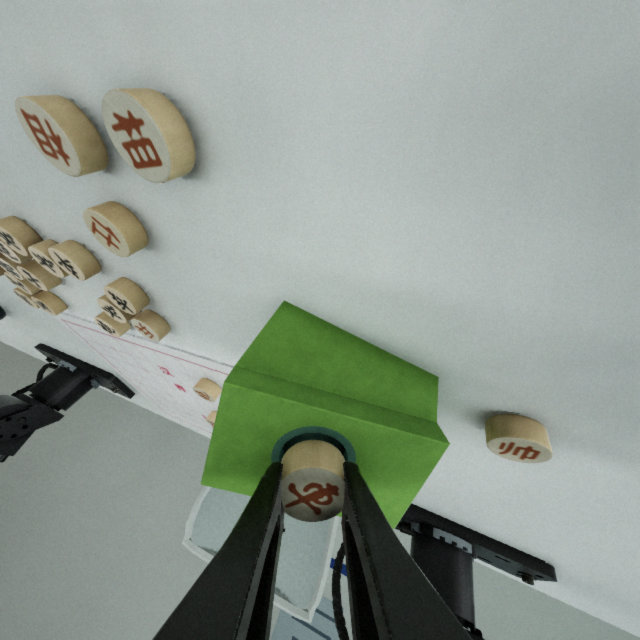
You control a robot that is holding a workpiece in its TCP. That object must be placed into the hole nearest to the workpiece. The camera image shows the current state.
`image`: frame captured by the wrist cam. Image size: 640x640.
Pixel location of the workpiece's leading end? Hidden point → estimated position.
[313, 464]

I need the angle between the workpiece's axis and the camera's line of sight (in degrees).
48°

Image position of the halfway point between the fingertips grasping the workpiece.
[312, 474]

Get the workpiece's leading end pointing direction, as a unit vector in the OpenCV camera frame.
[-0.01, -0.29, 0.96]

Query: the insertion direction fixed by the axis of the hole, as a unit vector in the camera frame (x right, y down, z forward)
[0.01, -0.33, 0.94]

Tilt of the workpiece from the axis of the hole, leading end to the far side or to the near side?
far side

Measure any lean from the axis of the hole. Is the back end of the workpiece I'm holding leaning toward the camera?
Yes.

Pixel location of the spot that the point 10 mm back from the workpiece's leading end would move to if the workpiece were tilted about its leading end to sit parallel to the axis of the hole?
[312, 490]
